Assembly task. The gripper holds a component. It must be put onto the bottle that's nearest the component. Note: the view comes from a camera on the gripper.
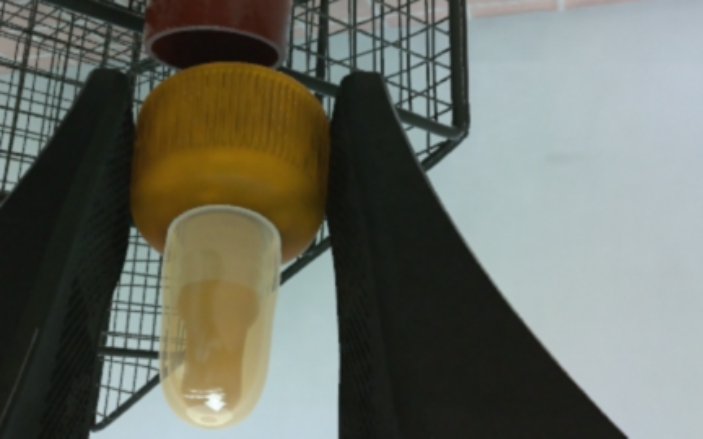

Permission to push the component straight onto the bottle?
No. Swing the component's tail end 28° away from the viewer, pivoting on its leading end. Move the component 4.0 mm to the left and 4.6 mm toward the viewer. Then slide it straight on.
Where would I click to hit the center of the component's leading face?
(232, 130)
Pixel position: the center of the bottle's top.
(214, 54)
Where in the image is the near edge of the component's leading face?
(239, 60)
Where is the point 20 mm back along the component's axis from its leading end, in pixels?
(226, 228)
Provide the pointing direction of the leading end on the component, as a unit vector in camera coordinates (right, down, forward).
[0.09, -0.72, 0.69]
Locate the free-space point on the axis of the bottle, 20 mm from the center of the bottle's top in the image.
(205, 170)
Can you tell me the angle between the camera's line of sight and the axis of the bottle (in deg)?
70
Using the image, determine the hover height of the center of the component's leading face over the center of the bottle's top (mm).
11.8
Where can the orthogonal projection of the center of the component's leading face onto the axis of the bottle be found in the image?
(209, 121)
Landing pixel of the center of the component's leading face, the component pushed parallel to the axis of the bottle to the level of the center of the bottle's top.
(237, 65)
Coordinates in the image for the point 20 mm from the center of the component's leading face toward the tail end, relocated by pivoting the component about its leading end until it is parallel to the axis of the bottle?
(224, 249)
